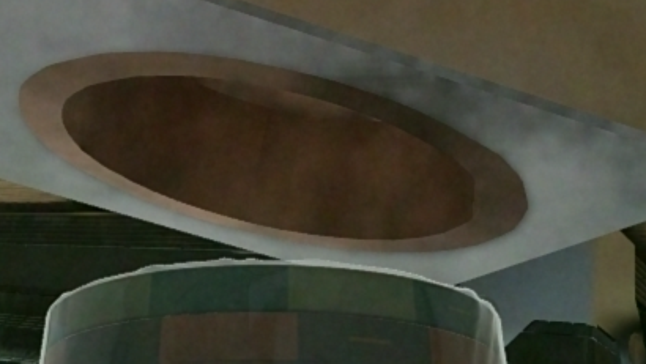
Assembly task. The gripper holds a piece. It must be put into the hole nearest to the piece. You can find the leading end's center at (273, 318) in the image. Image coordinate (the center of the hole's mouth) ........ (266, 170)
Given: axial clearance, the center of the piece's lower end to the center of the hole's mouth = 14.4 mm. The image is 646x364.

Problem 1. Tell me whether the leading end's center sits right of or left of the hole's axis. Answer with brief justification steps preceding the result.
Leading end at (273, 318), hole at (266, 170)
Gap along the axis ≈ 14.4 mm
Pushed straight in, it lands at (301, 167)
Its miss has a component of 33.7 px right
Scale that way ≈ 9.8 px/mm
Offset = 33.7 / 9.8 = 3.4 mm
So: Right
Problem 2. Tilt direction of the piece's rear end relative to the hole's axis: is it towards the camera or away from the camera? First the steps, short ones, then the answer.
If it were straight, the piece would be seen about 80° from end-on
It's seen about 77° from end-on
Its rear end leans 80 - 77 = 3° towards the camera, so its leading end points away from the camera
So: Towards
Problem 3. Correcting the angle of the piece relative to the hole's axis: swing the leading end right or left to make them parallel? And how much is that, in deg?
11 degrees right
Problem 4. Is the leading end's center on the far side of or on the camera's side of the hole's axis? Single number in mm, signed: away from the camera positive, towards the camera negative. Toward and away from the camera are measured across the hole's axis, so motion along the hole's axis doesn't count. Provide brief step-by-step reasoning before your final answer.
Leading end at (273, 318), hole at (266, 170)
Gap along the axis ≈ 14.4 mm
Pushed straight in, it lands at (301, 167)
Its miss has a component of 9.5 px towards the camera
Scale that way ≈ 3.1 px/mm
Offset = 9.5 / 3.1 = 3.1 mm
So: -3.1
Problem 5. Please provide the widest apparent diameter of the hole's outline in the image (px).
427
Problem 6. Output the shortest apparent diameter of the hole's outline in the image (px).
136
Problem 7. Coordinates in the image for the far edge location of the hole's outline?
(258, 225)
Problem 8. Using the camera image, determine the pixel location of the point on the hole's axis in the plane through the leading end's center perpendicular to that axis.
(236, 315)
